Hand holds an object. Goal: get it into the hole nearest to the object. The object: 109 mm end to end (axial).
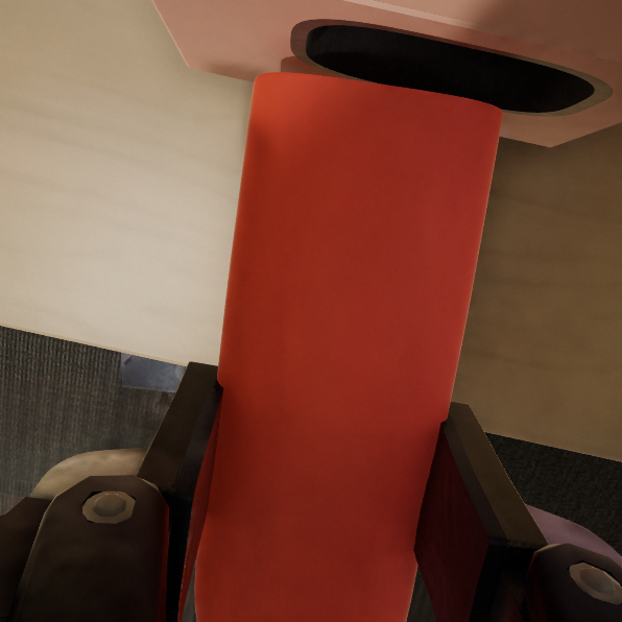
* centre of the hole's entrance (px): (442, 73)
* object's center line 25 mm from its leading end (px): (352, 250)
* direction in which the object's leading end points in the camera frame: [0.14, -0.99, -0.09]
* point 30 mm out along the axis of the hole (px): (398, 262)
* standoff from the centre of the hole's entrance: 4.7 mm
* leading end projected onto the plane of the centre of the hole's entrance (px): (381, 73)
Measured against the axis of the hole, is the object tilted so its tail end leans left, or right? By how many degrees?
4° right
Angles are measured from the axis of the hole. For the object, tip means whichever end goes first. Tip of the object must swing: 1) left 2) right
2
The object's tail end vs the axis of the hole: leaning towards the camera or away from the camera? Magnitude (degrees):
1° away
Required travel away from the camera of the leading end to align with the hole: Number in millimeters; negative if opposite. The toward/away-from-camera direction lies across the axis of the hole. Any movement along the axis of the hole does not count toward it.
-4.2
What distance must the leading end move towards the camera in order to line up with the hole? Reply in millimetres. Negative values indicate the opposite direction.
4.2
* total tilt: 4°
